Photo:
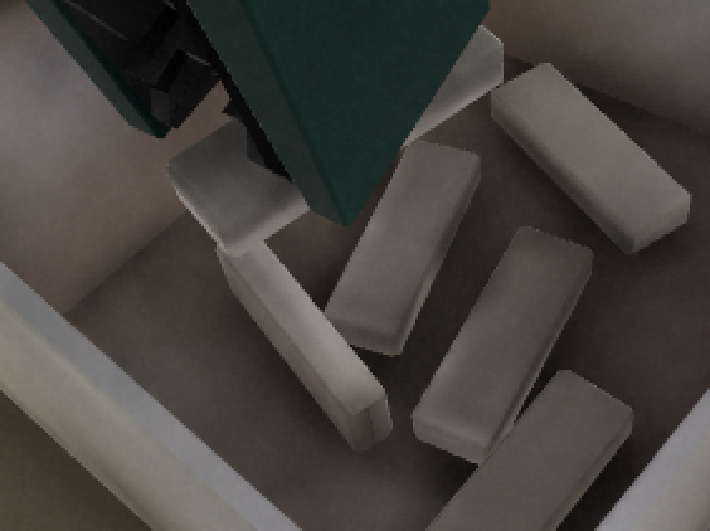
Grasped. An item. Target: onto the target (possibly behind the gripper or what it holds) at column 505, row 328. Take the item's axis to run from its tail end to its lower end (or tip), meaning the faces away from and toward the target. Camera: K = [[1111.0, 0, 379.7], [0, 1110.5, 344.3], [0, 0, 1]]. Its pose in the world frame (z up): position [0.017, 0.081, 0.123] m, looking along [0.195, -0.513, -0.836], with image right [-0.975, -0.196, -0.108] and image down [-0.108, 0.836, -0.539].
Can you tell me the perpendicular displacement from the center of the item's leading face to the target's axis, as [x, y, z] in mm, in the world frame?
[-14.4, -4.4, 0.0]
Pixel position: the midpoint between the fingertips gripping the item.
(303, 60)
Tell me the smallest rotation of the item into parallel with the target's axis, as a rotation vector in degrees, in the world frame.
[2, -1, 0]
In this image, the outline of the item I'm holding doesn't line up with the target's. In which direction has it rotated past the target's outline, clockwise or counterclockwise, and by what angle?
Clockwise, 25°.
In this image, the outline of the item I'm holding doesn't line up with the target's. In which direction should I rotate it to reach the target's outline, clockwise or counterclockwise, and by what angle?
Counterclockwise, 25°.
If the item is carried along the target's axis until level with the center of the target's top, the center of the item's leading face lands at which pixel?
(384, 345)
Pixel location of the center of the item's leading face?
(344, 139)
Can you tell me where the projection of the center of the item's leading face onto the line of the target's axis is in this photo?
(500, 116)
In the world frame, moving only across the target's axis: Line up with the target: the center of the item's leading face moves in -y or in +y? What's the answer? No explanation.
-y
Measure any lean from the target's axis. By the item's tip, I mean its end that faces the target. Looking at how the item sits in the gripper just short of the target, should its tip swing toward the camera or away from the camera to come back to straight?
Its tip should swing 2° toward the camera.
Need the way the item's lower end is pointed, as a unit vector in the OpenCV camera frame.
[0.13, 0.51, 0.85]
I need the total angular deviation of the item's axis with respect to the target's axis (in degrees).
2°
